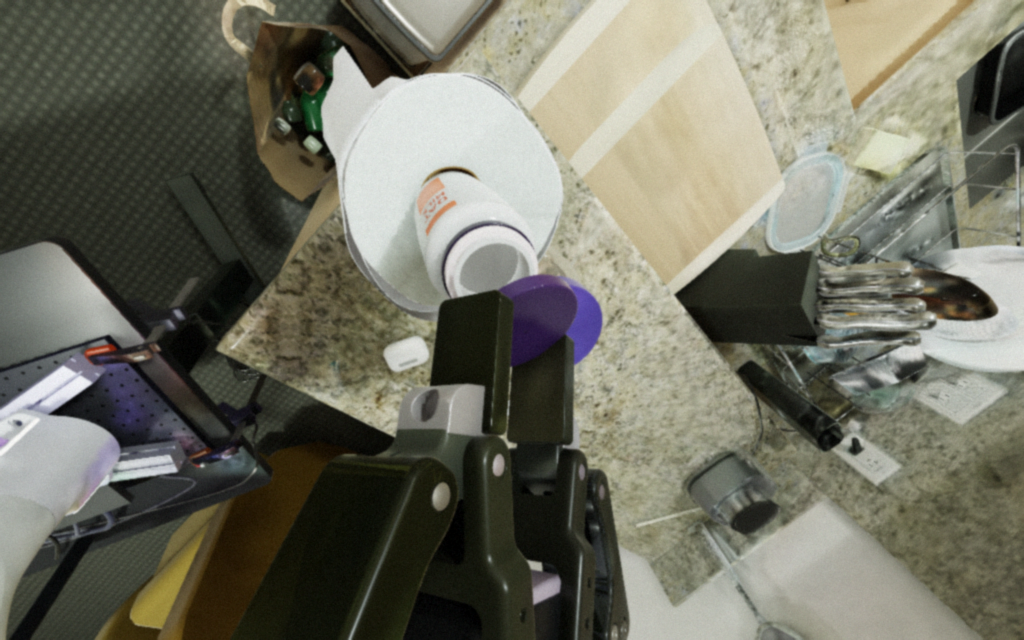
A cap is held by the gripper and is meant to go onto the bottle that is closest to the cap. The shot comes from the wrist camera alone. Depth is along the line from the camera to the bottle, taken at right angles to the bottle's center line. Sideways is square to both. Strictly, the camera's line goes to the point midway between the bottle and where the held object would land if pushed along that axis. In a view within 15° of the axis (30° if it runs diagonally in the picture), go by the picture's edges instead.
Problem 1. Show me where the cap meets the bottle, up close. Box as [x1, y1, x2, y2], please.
[370, 210, 630, 470]
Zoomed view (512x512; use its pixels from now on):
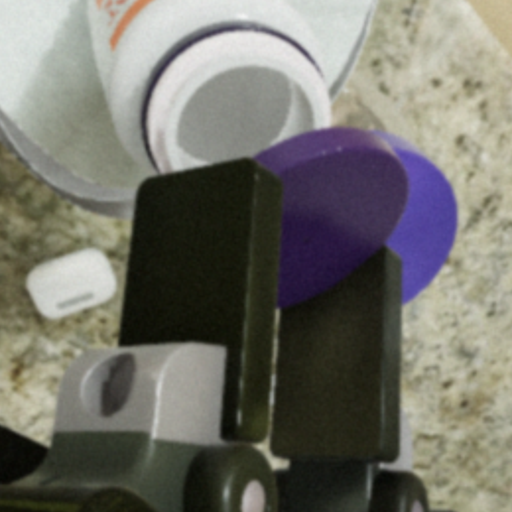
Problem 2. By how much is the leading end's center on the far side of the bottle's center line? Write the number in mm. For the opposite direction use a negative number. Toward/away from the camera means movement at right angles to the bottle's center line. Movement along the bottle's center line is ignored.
0
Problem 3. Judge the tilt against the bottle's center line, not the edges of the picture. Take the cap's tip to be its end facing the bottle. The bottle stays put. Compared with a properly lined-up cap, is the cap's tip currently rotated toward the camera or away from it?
The tip is rotated 22.0° toward the camera.
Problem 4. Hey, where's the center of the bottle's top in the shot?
(247, 134)
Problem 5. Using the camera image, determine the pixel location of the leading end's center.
(294, 215)
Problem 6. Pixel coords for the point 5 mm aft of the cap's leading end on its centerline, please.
(308, 237)
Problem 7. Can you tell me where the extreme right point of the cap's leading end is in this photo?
(394, 155)
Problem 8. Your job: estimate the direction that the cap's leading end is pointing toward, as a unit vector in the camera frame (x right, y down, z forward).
[-0.43, -0.71, 0.56]
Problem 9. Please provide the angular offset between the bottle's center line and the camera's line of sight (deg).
27.5 deg
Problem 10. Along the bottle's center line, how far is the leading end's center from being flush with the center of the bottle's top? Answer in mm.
33 mm
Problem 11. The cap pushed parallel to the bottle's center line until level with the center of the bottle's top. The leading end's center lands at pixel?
(247, 135)
